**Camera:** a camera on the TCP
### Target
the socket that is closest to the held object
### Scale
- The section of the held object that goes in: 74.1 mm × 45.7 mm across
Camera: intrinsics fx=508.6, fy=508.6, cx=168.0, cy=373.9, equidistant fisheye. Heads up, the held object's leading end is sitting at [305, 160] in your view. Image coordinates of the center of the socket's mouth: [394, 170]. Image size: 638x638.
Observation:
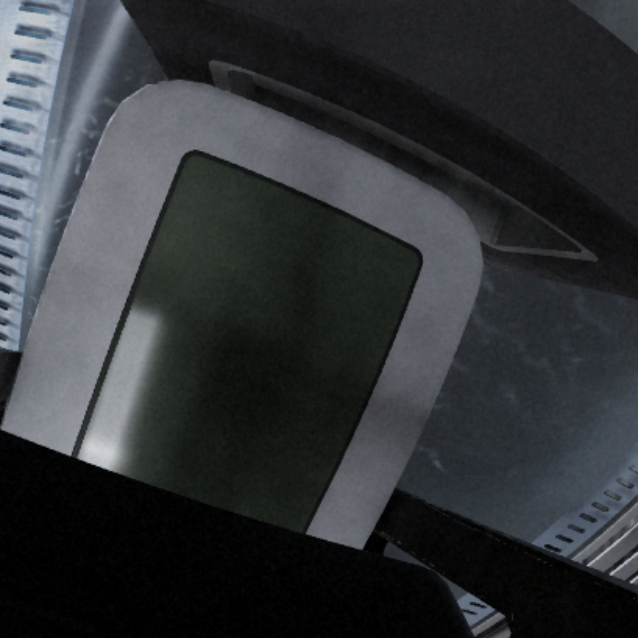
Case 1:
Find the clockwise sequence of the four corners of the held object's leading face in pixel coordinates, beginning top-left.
[173, 67], [475, 207], [385, 226], [173, 136]
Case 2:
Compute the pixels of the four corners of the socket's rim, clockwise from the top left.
[226, 66], [588, 253], [489, 244], [236, 124]
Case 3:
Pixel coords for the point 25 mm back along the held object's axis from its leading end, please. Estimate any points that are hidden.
[265, 266]
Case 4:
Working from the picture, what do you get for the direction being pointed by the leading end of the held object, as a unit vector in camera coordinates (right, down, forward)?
[0.36, -0.92, -0.18]
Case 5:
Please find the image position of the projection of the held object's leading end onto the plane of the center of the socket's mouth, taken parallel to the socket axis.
[315, 135]
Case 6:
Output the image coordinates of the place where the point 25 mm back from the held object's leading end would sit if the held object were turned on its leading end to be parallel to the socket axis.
[262, 265]
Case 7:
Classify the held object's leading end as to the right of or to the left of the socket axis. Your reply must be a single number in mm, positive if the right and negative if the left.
-18.5
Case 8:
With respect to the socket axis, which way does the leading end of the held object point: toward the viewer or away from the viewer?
Away
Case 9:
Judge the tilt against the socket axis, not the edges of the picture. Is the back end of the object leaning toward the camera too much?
Yes
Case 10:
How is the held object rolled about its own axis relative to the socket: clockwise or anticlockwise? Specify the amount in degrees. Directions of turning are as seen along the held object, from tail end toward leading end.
7 degrees clockwise
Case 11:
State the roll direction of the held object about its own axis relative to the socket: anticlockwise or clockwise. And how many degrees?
7 degrees clockwise
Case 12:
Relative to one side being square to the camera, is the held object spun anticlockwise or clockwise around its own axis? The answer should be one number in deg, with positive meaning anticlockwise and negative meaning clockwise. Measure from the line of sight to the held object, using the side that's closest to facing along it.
-9
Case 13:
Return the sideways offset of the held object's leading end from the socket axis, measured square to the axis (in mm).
18.5
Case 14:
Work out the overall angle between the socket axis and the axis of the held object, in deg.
8
